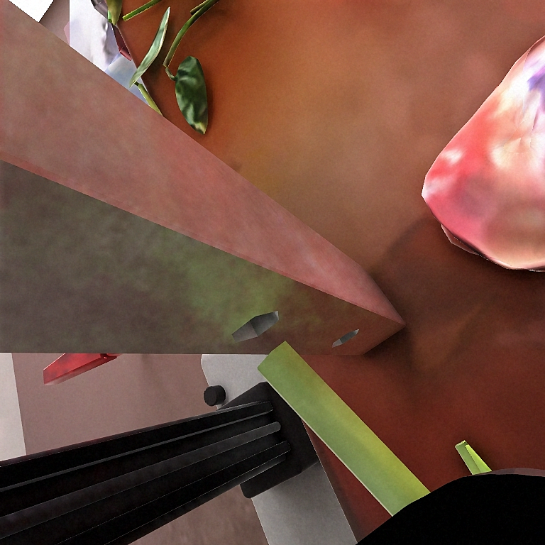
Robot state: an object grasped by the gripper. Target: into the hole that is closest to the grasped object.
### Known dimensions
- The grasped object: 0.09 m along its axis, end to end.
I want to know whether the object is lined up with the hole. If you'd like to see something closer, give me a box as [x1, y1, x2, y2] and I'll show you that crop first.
[140, 230, 440, 530]
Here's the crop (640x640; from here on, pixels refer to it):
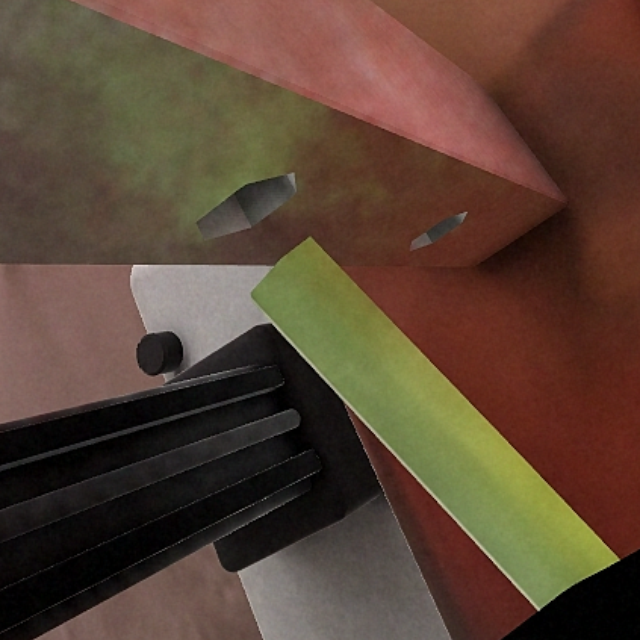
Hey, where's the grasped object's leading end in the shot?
(279, 268)
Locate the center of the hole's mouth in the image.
(248, 207)
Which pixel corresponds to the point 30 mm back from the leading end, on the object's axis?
(547, 565)
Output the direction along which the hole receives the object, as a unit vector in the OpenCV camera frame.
[-0.46, -0.78, 0.43]
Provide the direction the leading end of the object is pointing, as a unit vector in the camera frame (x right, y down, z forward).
[-0.67, -0.68, 0.29]
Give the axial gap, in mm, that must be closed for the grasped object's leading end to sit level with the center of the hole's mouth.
6.1 mm
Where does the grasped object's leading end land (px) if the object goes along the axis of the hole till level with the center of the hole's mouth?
(248, 208)
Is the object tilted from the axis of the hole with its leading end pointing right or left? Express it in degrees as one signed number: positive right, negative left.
-14
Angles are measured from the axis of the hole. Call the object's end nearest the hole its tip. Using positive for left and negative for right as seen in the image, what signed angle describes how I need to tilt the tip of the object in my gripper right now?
-14°
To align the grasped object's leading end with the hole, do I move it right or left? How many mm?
right, 0.1 mm
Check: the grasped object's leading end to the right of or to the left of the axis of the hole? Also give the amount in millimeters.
left, 0.1 mm
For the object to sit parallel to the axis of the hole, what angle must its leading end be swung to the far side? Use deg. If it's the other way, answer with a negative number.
6
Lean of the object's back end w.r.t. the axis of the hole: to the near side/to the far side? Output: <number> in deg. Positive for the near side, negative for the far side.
-6
